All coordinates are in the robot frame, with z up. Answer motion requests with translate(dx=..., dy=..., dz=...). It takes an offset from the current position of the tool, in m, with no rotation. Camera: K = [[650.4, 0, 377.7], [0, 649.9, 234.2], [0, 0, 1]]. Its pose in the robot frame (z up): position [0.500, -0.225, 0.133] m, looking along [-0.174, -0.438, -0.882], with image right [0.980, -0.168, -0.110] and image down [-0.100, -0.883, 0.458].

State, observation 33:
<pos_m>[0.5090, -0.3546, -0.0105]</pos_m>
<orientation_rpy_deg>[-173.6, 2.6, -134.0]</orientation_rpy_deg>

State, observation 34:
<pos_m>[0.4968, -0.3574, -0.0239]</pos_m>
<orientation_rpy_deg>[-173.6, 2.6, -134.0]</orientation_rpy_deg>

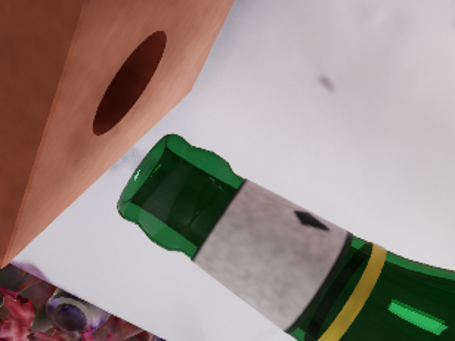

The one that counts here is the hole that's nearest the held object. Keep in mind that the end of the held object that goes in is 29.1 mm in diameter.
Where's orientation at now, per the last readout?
[-173.6, 2.6, -134.0]

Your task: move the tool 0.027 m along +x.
translate(dx=0.0270, dy=0.0000, dz=0.0000)

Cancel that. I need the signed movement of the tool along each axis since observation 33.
[-0.0122, -0.0028, -0.0134]
